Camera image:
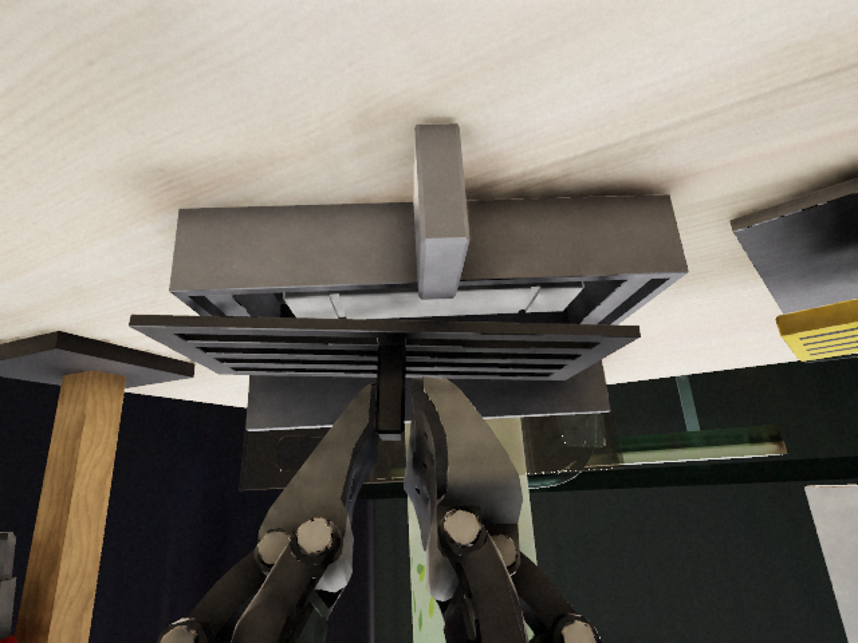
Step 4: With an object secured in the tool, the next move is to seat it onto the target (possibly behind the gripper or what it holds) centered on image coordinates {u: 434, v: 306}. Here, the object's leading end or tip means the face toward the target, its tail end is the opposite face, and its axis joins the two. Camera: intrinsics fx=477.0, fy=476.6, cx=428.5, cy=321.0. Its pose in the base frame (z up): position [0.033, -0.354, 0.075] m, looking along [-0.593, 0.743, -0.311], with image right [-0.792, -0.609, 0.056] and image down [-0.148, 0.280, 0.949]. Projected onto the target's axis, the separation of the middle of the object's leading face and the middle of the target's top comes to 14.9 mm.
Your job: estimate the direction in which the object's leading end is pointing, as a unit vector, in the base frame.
[-0.04, -0.05, -1.00]
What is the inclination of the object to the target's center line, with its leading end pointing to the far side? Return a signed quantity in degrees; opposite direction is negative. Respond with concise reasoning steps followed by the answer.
If it were straight, the object would be seen about 75° from end-on
It's seen about 76° from end-on
Its tail end leans 76 - 75 = 1° to the far side, so its leading end points to the near side
Final answer: -1
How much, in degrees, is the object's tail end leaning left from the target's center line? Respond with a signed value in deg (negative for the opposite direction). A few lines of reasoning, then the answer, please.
Leading end at [393, 349]
20 mm back along its center line: [391, 412]
If it were straight, that would be at [395, 411]
The difference has a component of 4.1 px left
At about 3.26 px/mm, that's 4.1 / 3.26 = 1.3 mm
Its tail end leans asin(1.3 / 20) = 4° that way, so its leading end points right
Final answer: +4
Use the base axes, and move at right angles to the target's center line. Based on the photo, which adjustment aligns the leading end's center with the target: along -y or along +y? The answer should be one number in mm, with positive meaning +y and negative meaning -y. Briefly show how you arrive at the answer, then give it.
Move right ≈ 14.2 mm, along [-0.80, -0.60, 0.00]
Move to the far side ≈ 3.2 mm, along [-0.60, 0.80, 0.00]
y: 14.2 × -0.6 + 3.2 × 0.8 = -6.0 mm
Final answer: -6.0
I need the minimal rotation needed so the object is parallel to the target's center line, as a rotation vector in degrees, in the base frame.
[3, -3, 0]
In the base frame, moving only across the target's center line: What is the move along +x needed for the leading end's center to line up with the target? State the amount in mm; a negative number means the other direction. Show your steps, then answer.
Move right ≈ 14.2 mm, along [-0.80, -0.60, 0.00]
Move to the far side ≈ 3.2 mm, along [-0.60, 0.80, 0.00]
x: 14.2 × -0.8 + 3.2 × -0.6 = -13.3 mm
Final answer: -13.3
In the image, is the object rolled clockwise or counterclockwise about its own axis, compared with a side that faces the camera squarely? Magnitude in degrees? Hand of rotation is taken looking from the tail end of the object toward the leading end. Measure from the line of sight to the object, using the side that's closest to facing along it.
2° counterclockwise
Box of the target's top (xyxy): [338, 290, 533, 321]
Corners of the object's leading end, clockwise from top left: [130, 313], [640, 325], [564, 371], [220, 365]
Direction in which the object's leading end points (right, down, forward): [0.01, -0.95, 0.30]
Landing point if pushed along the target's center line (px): [392, 305]
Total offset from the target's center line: 14.5 mm
